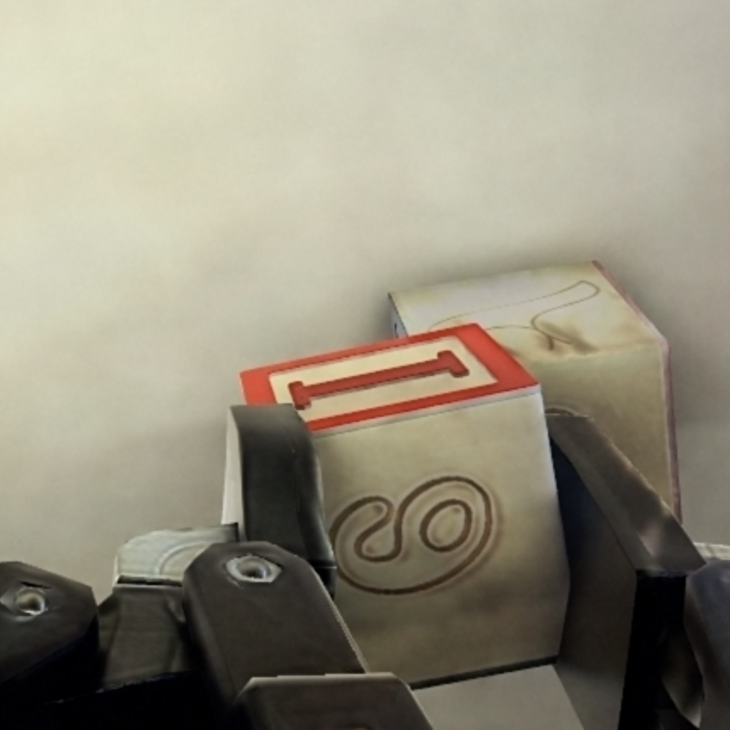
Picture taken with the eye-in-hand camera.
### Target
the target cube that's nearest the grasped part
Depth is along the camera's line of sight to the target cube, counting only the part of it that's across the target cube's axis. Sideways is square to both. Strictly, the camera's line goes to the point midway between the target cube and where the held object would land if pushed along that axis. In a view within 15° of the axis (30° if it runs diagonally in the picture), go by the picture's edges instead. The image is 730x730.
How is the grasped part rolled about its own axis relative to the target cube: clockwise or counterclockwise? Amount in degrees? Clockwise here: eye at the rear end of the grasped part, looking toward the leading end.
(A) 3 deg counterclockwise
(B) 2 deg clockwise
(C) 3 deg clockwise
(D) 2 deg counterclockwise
D
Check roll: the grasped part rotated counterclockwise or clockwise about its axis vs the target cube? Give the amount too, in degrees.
Counterclockwise, 2 deg
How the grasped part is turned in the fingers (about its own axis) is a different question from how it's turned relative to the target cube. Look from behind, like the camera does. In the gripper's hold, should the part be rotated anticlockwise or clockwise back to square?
It should be rotated clockwise by 13 degrees.
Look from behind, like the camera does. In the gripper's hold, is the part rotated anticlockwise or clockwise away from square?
It's rotated anticlockwise by 13 degrees.
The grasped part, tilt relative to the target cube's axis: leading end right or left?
Left
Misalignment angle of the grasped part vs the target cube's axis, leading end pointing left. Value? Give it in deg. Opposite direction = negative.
+4
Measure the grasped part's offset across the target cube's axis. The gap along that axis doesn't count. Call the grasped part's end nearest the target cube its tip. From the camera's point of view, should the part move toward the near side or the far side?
Toward the far side.
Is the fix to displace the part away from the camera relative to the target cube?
Yes
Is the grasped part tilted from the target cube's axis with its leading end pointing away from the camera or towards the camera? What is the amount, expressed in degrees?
Away, 8 deg
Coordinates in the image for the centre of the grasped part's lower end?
[377, 463]
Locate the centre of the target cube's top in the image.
[558, 467]
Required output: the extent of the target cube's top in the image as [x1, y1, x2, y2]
[425, 339, 686, 588]
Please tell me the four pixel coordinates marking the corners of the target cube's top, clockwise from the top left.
[425, 377], [672, 339], [686, 555], [451, 588]
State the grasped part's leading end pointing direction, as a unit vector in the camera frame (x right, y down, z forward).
[0.04, -0.16, 0.99]
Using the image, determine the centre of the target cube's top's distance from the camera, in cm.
19.6 cm
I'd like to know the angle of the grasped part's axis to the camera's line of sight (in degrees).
20 deg
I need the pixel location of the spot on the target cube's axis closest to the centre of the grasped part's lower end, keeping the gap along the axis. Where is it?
[570, 488]
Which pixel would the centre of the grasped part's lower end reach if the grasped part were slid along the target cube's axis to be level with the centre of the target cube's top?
[370, 443]
